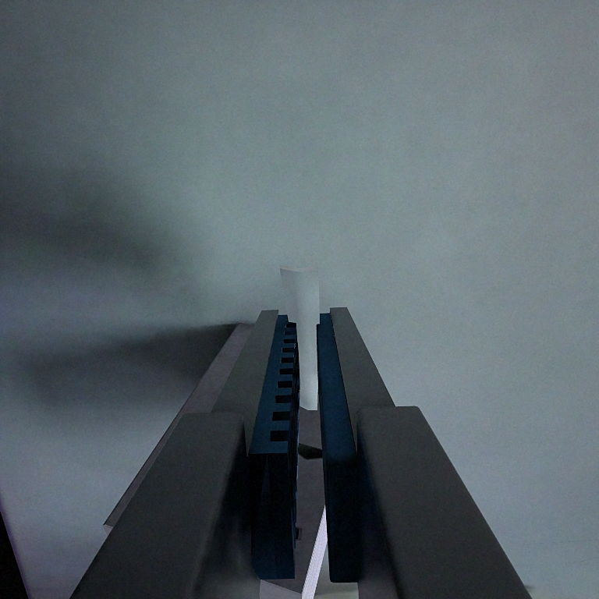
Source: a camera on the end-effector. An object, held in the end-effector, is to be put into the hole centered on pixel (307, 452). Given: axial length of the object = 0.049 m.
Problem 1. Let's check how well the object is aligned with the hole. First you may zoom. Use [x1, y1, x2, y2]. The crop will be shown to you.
[210, 280, 410, 480]
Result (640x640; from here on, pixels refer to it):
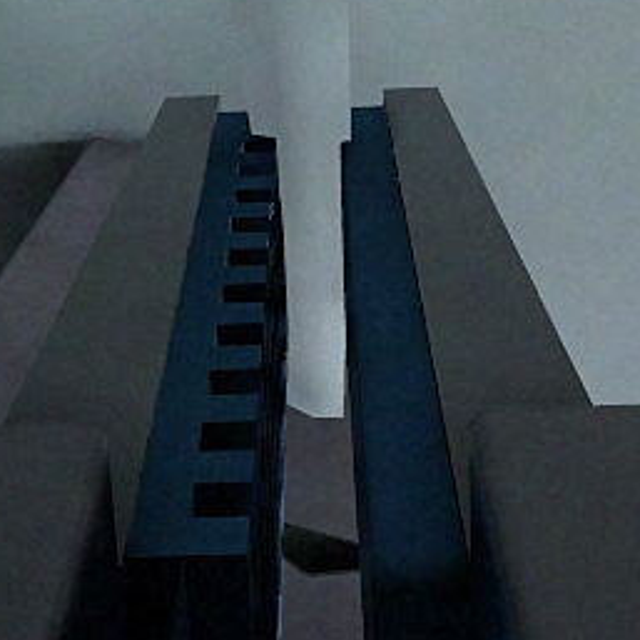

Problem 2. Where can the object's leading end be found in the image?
[312, 408]

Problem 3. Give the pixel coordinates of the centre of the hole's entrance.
[311, 552]

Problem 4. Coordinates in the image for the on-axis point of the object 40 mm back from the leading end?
[288, 72]

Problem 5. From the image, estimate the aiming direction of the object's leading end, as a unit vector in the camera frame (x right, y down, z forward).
[0.05, 0.66, 0.75]

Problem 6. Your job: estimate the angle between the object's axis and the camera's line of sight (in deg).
27.6 degrees

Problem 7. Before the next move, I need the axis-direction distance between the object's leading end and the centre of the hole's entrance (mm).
7.7 mm

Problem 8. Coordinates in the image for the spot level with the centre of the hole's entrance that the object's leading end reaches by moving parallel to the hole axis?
[309, 471]

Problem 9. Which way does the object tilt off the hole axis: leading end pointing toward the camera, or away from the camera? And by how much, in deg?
Away, 12.7 degrees

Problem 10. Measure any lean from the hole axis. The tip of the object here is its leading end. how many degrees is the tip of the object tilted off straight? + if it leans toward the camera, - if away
-12.7°

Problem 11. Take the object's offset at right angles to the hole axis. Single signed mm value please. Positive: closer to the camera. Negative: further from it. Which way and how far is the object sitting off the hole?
-7.6

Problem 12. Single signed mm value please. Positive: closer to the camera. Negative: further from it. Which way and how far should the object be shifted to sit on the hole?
7.6

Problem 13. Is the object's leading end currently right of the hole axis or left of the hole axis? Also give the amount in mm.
Left, 0.4 mm
